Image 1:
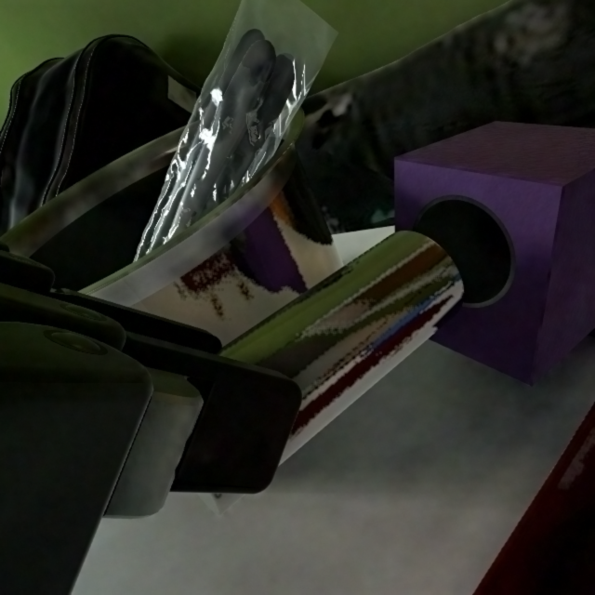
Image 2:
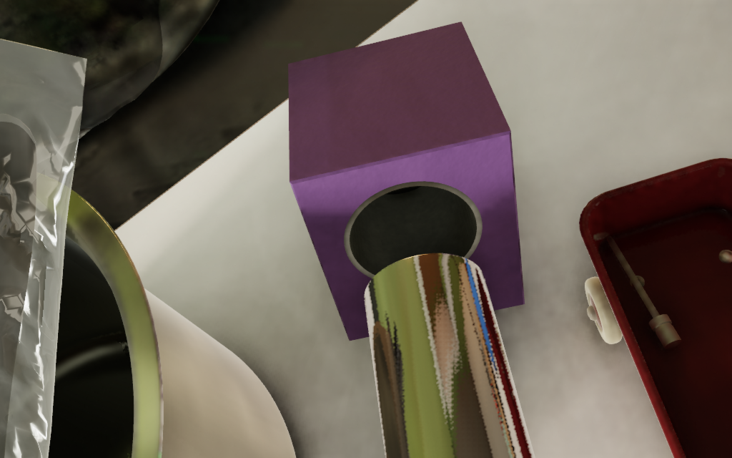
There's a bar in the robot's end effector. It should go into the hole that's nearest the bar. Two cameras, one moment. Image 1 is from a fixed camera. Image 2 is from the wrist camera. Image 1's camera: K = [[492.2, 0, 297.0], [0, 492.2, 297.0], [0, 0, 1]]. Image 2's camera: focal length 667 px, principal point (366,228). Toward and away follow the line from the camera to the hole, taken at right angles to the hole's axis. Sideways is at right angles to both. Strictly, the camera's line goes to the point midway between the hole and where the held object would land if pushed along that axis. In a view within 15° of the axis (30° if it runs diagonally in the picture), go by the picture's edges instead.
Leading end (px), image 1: (420,276)
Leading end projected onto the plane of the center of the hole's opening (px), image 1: (458,254)
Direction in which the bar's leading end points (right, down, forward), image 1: [0.75, -0.50, 0.45]
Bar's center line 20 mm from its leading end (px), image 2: (440,367)
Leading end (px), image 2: (424,290)
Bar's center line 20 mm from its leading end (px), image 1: (371,313)
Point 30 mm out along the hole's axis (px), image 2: (433,329)
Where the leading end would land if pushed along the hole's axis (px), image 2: (413,237)
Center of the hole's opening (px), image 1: (459,253)
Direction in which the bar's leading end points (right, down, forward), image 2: [-0.11, -0.76, 0.64]
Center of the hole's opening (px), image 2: (413,236)
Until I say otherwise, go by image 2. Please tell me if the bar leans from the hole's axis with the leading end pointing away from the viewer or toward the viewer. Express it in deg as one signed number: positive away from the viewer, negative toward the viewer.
-8
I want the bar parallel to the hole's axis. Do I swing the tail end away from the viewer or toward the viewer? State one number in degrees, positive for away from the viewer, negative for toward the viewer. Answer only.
-8
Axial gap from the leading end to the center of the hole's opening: 18 mm
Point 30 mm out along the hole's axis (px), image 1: (391,291)
